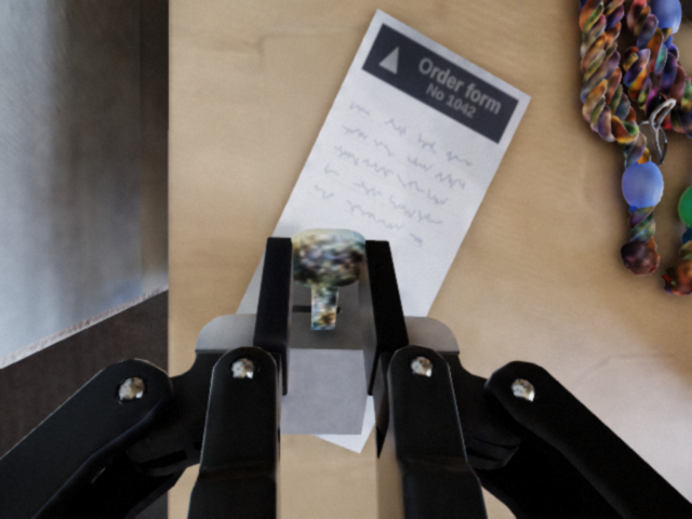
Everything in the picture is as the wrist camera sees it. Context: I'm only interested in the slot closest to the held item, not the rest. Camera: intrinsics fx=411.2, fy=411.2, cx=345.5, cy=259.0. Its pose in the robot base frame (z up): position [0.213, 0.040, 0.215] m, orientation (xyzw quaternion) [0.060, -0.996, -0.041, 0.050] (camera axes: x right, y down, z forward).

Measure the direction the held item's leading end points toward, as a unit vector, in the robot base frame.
[-0.07, 0.66, -0.75]
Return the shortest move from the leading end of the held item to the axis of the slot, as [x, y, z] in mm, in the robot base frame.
[3.6, -4.8, -10.3]
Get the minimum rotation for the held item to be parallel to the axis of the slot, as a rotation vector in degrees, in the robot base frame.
[22, 1, -1]
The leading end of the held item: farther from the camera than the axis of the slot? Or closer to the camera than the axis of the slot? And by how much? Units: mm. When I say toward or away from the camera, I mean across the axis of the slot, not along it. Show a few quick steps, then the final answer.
Leading end at (322, 325), slot at (314, 309)
Gap along the axis ≈ 1.2 mm
Pushed straight in, it lands at (322, 328)
Its miss has a component of 18.7 px closer to the camera
Scale that way ≈ 1.65 px/mm
Offset = 18.7 / 1.65 = 11.3 mm
Final answer: Closer, 11.3 mm
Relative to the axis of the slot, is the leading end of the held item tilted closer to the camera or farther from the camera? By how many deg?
Farther, 22°
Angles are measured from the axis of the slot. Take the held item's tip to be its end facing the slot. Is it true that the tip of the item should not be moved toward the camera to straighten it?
No
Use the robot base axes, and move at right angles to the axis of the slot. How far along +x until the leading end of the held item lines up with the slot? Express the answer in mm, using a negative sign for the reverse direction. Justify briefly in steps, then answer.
Move right ≈ -3.8 mm, along [-1.00, -0.05, 0.04]
Move farther from the camera ≈ 11.3 mm, along [-0.02, -0.44, -0.90]
x: -3.8 × -1.0 + 11.3 × -0.02 = 3.6 mm
Final answer: +3.6
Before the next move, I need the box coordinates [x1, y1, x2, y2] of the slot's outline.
[286, 305, 341, 313]
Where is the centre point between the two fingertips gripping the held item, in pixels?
(326, 265)
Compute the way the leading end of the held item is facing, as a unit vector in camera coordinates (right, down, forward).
[-0.08, 0.60, 0.80]
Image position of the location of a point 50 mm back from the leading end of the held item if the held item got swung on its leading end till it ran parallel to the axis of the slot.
(332, 201)
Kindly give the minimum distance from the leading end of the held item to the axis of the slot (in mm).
11.9 mm
